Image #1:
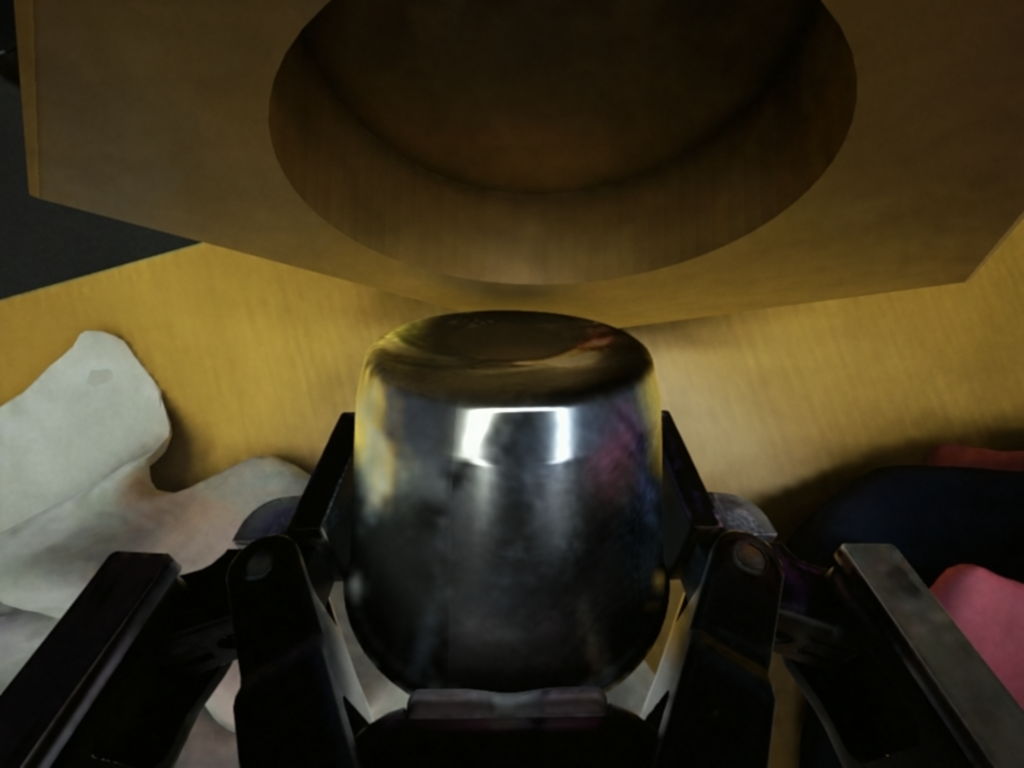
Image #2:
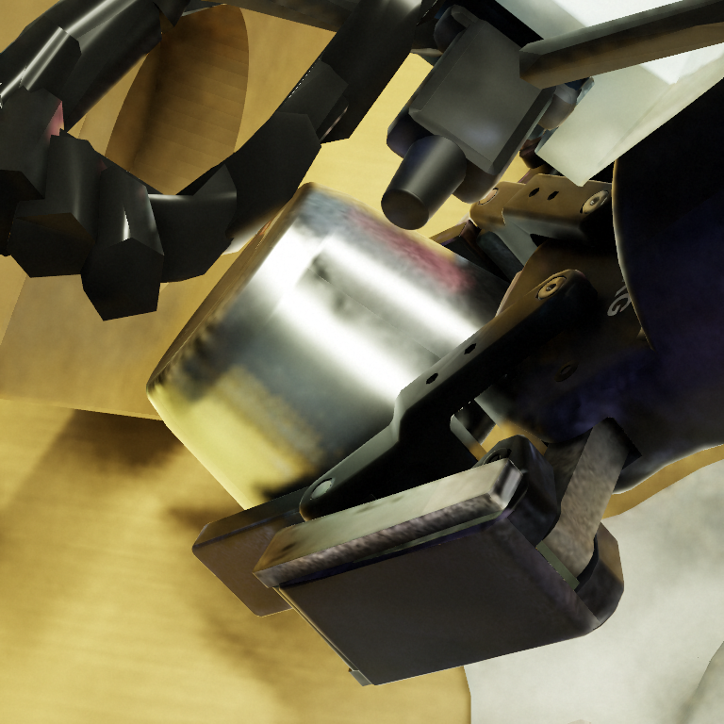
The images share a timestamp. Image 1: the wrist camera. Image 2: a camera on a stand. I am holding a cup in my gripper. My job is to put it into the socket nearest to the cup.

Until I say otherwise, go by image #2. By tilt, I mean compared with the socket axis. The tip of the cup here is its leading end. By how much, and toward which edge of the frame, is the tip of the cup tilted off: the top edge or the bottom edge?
18.2° toward the top edge
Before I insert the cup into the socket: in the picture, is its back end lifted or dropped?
Dropped
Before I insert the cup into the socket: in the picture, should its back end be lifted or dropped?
Lifted
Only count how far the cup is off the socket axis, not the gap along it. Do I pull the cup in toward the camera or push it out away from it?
Pull it in toward the camera, 15.6 mm.
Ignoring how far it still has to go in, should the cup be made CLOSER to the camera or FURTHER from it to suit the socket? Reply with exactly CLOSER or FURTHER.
CLOSER
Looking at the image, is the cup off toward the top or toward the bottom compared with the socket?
It's off toward the bottom of the image.
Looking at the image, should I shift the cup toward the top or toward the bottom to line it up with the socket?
Shift it toward the top of the image.
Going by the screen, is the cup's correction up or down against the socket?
The correction is up on the screen.
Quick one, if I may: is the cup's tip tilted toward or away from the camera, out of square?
Toward
